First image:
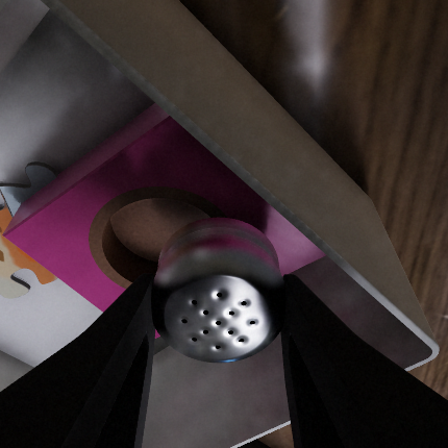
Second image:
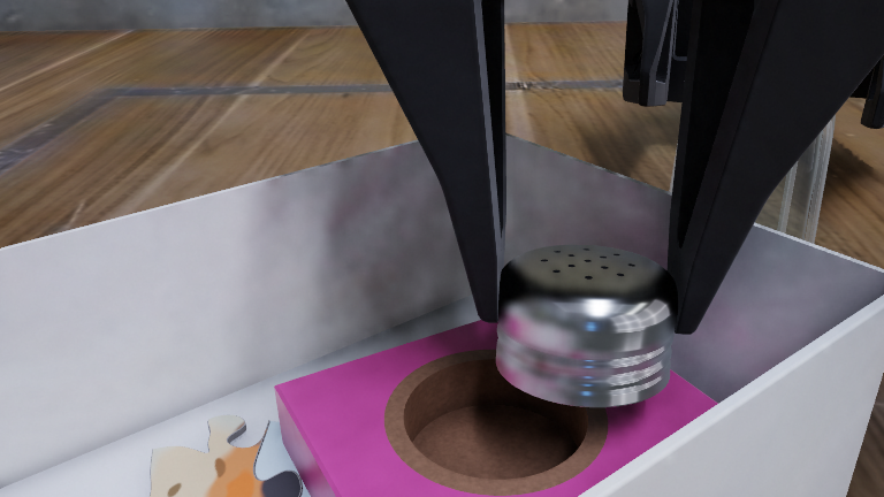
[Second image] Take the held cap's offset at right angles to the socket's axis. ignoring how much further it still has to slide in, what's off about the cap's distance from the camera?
it's too far
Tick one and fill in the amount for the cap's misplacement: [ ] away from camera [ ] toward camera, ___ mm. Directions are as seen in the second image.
Away from camera, 2.5 mm
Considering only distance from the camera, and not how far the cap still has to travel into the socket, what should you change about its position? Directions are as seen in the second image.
Move it closer to the camera
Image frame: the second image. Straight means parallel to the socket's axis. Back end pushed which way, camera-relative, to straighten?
Toward the camera.
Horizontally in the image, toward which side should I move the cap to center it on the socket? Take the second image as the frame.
The left.
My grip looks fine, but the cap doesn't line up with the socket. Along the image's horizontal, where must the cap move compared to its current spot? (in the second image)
To the left of it.
